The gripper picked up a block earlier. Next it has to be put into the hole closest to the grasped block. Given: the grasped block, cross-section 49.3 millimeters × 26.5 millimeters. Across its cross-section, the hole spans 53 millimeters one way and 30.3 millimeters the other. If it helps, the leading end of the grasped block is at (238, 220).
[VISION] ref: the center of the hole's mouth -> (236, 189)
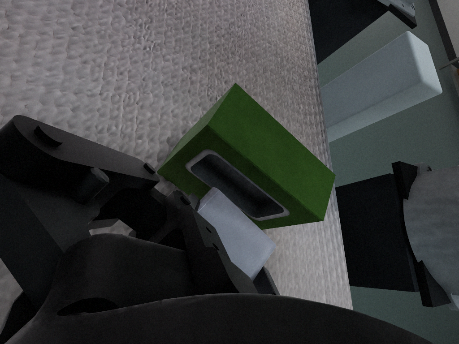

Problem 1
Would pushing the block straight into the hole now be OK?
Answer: Not yet. Swing the block's tail end 14° right, pivoting on its leading end. Turn it 12° clockwise, as seen from its tail end. Move the block 8.8 mm left and 17.4 mm closer to the camera. Then guide it straight in.
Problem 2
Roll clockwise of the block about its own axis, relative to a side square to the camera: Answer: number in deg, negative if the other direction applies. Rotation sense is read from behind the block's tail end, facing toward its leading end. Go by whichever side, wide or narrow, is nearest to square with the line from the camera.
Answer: +9
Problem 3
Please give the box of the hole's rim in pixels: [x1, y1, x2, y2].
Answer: [187, 151, 287, 218]
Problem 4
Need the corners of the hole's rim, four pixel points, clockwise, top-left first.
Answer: (187, 168), (211, 151), (287, 211), (254, 218)
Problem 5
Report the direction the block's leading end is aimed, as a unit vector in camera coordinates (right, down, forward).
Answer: [0.61, -0.63, 0.49]
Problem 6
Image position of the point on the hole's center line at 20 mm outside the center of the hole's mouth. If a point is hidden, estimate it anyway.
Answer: (220, 220)
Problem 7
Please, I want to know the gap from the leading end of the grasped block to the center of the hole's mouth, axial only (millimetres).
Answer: 9.1 mm
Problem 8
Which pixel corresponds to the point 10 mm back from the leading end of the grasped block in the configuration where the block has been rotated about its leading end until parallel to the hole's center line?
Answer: (231, 235)
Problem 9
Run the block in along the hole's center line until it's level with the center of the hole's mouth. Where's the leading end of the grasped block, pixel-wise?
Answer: (243, 208)
